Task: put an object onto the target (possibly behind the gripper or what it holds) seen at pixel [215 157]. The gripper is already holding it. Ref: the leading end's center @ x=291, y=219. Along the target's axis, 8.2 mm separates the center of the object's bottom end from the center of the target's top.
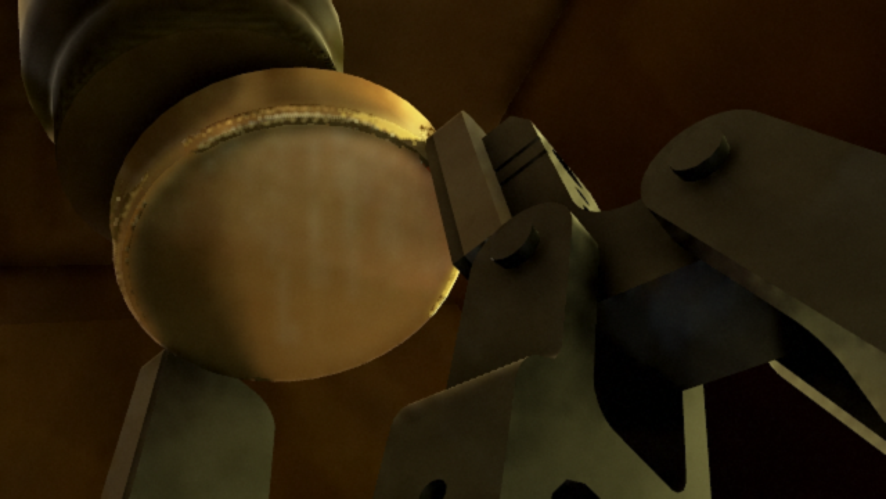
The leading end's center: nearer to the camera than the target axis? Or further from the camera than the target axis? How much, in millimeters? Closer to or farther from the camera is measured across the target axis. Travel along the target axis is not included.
8.5 mm further
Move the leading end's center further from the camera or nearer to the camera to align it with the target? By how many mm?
8.5 mm nearer
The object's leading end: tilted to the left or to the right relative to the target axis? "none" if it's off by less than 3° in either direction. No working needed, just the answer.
right
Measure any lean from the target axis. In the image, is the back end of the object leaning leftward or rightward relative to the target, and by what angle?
Leftward, 5°
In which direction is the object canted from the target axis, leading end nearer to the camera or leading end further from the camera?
further
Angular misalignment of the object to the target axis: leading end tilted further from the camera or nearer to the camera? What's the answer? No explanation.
further
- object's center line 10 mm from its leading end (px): x=299, y=261
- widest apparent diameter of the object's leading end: 347 px
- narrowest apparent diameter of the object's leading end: 276 px
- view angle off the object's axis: 37°
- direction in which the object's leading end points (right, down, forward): [-0.24, -0.62, 0.75]
